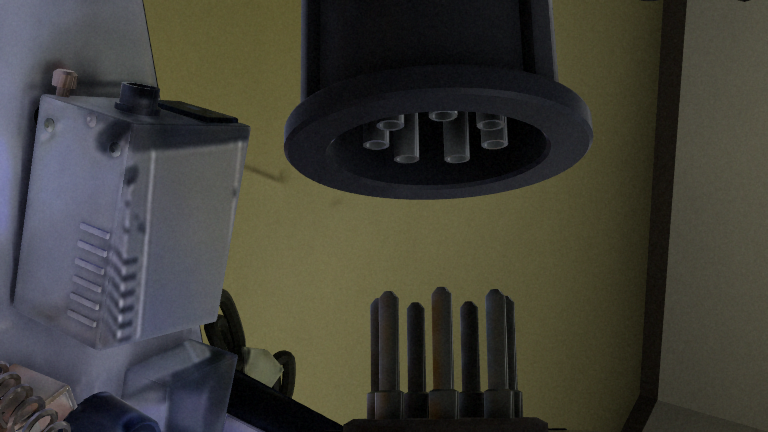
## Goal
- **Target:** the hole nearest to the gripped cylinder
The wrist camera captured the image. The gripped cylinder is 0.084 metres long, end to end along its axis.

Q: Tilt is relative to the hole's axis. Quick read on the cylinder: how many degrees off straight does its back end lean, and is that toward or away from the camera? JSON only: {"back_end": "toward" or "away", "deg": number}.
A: {"back_end": "away", "deg": 4}
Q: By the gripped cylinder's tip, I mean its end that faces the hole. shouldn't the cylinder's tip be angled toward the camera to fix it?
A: no
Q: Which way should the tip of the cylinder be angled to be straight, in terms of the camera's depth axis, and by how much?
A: Away from the camera, 4°
